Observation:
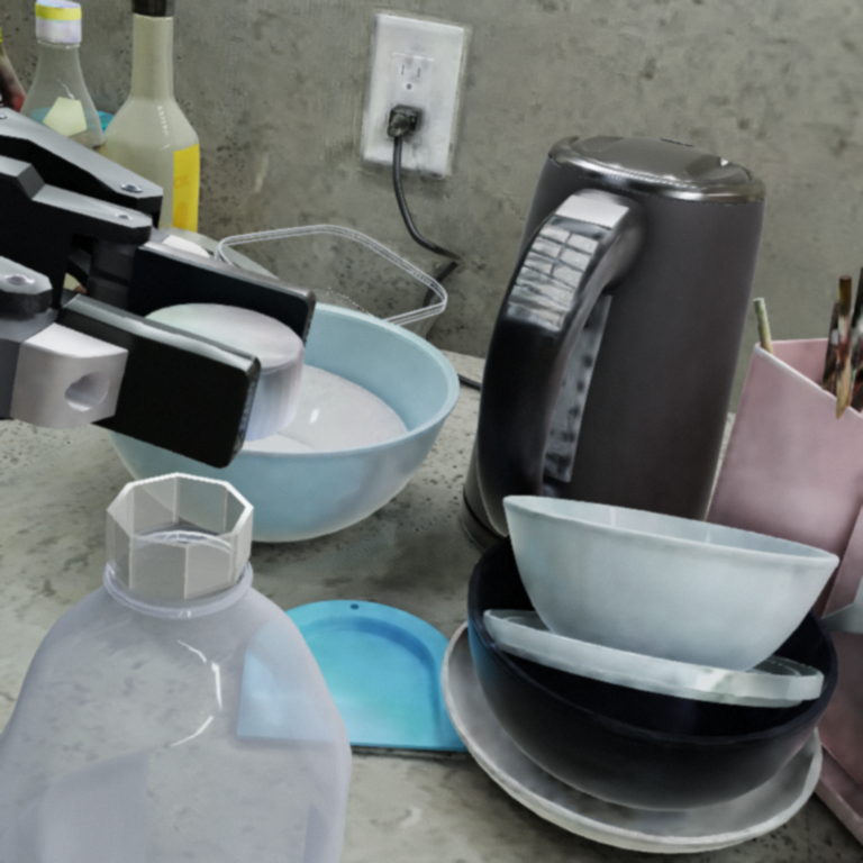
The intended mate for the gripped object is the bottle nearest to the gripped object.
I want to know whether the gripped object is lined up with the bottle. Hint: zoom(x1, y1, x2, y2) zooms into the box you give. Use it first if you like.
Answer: zoom(0, 280, 370, 650)
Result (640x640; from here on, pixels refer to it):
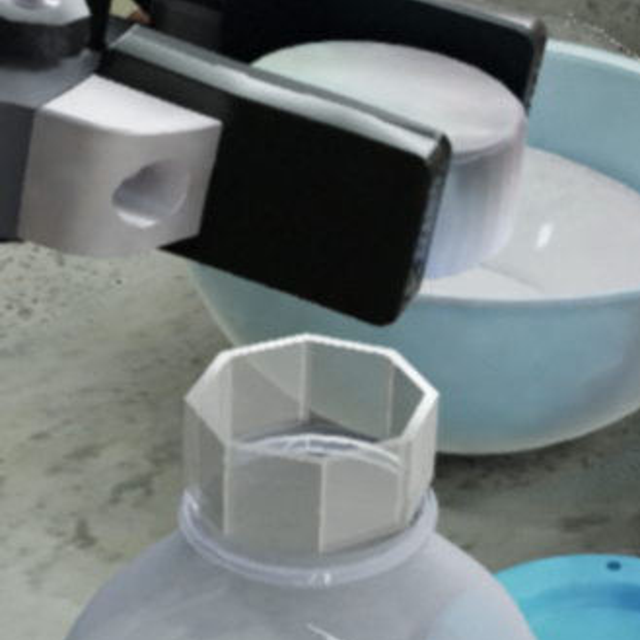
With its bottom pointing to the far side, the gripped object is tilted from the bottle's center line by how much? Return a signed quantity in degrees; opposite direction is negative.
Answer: +1
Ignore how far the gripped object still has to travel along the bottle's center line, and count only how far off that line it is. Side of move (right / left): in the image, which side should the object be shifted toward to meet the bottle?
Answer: Left
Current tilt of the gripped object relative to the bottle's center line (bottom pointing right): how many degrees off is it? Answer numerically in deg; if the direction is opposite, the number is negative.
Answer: -3
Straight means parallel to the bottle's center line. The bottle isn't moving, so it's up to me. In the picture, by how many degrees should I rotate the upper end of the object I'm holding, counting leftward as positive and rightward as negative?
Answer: 3°
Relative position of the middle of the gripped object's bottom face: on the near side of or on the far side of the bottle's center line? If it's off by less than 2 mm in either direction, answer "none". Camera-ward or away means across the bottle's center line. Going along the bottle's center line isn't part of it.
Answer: far side
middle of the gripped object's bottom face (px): (369, 212)
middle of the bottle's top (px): (314, 395)
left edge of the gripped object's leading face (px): (220, 199)
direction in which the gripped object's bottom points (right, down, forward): [-0.18, 0.87, 0.46]
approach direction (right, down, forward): [-0.13, 0.88, 0.45]
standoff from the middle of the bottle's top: 17.1 mm
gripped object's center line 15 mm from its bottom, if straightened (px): (375, 95)
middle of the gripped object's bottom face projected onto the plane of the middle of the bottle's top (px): (363, 338)
